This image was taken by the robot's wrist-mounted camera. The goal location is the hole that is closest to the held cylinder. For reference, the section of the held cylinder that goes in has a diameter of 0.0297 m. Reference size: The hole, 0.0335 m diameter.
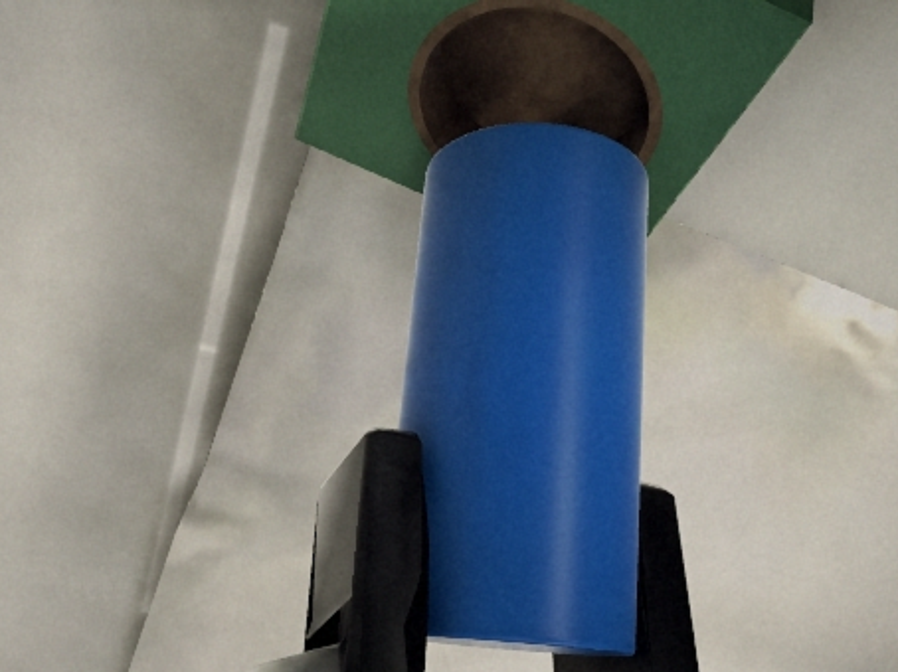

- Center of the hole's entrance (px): (530, 113)
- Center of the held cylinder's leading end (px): (535, 183)
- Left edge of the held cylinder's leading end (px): (426, 170)
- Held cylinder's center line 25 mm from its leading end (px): (524, 356)
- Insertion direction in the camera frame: [0.28, -0.77, 0.57]
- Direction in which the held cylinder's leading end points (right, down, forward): [0.10, -0.95, 0.30]
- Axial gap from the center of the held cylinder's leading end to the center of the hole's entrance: 14.4 mm
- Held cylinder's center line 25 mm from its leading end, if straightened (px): (491, 319)
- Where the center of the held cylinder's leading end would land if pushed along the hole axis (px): (555, 117)
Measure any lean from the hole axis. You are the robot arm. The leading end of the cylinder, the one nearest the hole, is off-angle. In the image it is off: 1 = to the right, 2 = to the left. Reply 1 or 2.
2
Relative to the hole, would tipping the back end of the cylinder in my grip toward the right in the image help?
No
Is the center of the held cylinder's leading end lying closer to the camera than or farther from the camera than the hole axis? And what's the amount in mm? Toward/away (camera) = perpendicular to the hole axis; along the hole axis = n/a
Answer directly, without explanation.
0.6 mm closer
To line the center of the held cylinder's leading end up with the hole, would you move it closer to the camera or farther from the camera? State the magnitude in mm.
0.6 mm farther
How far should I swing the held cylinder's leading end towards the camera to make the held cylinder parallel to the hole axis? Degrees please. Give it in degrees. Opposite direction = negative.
-17.0
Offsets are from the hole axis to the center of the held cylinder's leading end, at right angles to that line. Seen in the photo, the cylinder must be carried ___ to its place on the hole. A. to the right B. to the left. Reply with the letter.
B
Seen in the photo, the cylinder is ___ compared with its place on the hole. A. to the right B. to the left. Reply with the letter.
A
